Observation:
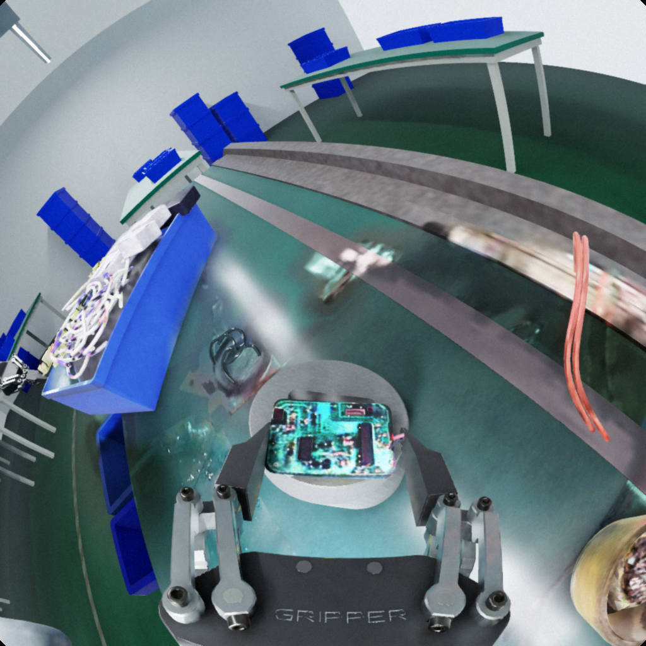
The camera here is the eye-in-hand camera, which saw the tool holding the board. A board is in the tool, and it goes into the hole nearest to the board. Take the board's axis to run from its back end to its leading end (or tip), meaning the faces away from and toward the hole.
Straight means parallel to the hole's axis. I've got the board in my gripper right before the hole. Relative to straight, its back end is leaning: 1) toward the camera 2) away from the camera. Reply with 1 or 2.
1

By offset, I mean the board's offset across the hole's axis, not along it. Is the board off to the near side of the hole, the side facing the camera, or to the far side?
near

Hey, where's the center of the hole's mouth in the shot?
(329, 414)

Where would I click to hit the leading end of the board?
(331, 455)

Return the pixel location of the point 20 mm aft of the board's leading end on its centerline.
(333, 440)

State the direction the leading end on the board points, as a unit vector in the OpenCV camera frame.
[-0.02, 0.73, 0.68]

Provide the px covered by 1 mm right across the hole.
1.6

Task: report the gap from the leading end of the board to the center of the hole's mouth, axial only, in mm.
7 mm

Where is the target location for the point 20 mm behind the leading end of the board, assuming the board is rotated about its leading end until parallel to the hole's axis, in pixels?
(333, 436)

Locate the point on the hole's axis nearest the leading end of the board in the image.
(330, 407)

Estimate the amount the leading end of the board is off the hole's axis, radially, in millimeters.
35 mm
